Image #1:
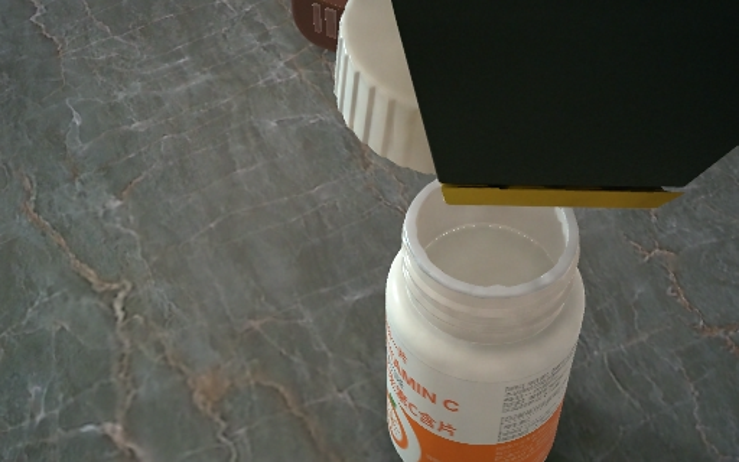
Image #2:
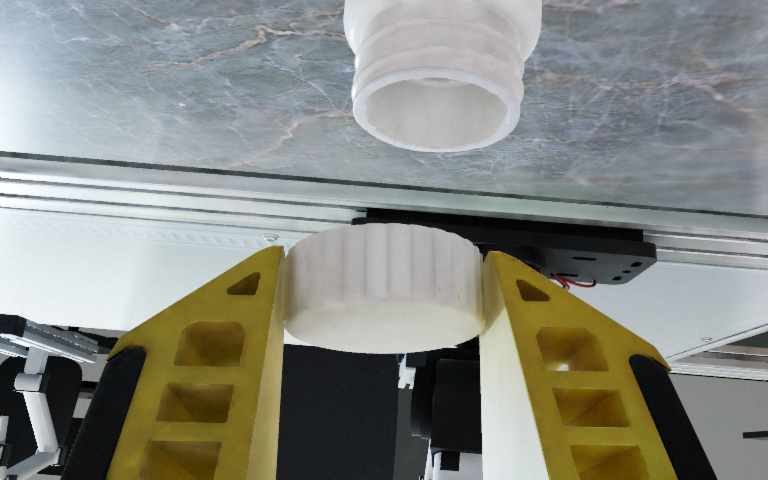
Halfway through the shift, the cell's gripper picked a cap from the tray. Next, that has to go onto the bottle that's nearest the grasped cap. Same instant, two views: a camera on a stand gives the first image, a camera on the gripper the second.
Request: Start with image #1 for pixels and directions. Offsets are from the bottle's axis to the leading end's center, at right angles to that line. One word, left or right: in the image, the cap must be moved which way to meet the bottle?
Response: right
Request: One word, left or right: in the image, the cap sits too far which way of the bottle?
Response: left
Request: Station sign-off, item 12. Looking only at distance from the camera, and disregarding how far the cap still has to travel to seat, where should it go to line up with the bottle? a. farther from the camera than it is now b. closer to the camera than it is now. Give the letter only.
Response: b
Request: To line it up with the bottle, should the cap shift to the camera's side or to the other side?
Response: the camera's side
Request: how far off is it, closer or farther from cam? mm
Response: farther, 5.7 mm
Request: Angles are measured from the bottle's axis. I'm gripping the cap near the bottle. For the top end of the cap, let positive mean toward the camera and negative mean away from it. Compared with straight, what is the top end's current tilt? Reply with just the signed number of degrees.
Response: 3
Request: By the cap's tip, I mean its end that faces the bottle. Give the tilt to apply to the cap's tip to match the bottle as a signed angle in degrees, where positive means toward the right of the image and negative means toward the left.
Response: +6°
